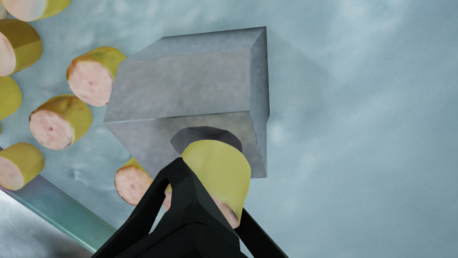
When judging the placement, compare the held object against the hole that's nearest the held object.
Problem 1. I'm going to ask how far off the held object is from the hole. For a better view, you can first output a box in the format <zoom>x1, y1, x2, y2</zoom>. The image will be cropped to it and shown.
<zoom>100, 60, 280, 240</zoom>
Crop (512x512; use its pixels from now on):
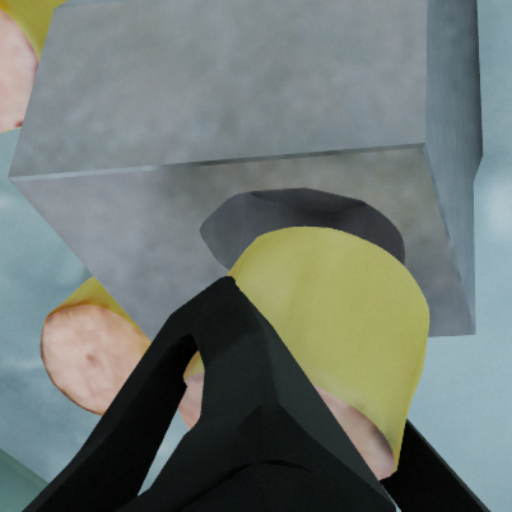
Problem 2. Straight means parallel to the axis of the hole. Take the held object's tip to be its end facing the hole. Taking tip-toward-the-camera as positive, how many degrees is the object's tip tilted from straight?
-8 degrees
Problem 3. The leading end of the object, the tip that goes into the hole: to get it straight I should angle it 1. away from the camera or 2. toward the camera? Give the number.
2
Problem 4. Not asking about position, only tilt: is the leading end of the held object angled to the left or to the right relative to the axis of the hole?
right
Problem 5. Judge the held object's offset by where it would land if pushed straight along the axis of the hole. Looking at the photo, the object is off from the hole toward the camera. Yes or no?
Yes
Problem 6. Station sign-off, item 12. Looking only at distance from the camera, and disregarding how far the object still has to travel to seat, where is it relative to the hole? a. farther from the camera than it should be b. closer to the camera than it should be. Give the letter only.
b
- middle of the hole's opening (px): [306, 244]
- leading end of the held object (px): [337, 282]
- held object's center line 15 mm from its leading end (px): [314, 349]
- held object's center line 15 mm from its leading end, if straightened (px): [332, 358]
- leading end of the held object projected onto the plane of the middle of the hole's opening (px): [340, 233]
